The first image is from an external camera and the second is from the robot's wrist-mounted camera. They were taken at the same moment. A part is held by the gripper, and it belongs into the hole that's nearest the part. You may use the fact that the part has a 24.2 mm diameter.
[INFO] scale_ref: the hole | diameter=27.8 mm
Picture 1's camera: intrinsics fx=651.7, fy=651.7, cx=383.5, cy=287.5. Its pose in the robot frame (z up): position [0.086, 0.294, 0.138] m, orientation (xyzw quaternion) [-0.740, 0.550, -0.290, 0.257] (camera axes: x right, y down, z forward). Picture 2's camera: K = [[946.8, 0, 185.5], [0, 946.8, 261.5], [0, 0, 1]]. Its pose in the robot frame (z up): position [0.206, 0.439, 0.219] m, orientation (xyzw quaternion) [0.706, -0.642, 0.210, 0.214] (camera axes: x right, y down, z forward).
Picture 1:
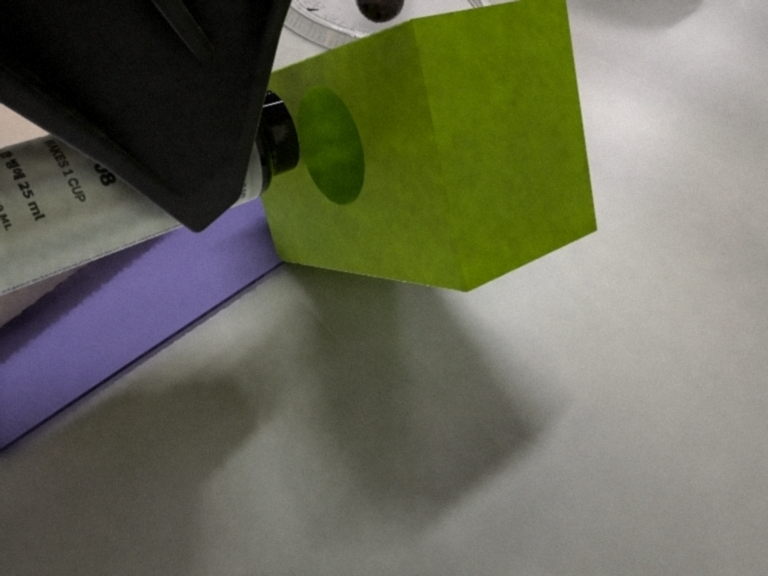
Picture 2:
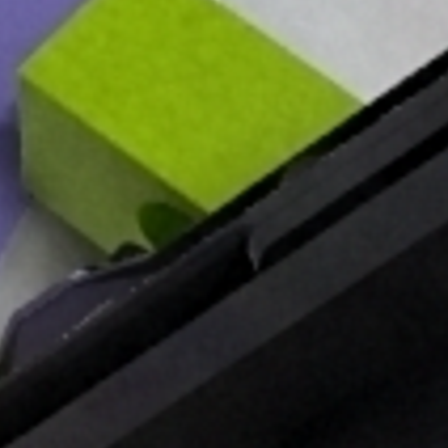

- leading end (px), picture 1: [276, 130]
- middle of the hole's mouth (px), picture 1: [329, 147]
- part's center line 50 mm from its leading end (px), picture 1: [44, 207]
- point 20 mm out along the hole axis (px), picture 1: [252, 168]
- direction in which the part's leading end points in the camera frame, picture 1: [0.78, -0.40, 0.47]
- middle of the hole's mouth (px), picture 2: [187, 248]
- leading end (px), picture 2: [155, 272]
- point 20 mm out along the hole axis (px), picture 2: [130, 317]
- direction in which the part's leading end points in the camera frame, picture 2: [0.61, -0.72, 0.32]
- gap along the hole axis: 11.4 mm
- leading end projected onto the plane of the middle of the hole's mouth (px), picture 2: [188, 233]
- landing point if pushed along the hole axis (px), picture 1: [320, 120]

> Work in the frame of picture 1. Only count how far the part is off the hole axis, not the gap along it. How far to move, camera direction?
0.7 mm toward the camera.

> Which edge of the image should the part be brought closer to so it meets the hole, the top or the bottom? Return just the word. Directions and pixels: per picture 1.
bottom

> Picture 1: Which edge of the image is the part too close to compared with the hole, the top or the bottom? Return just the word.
top

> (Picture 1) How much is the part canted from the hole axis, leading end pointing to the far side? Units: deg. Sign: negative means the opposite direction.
-1

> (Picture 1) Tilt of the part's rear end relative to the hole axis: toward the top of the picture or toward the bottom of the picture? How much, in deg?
down, 4 deg

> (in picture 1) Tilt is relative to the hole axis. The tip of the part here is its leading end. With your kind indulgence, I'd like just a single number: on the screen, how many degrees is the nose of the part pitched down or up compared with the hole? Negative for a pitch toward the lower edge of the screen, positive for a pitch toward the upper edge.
+4°
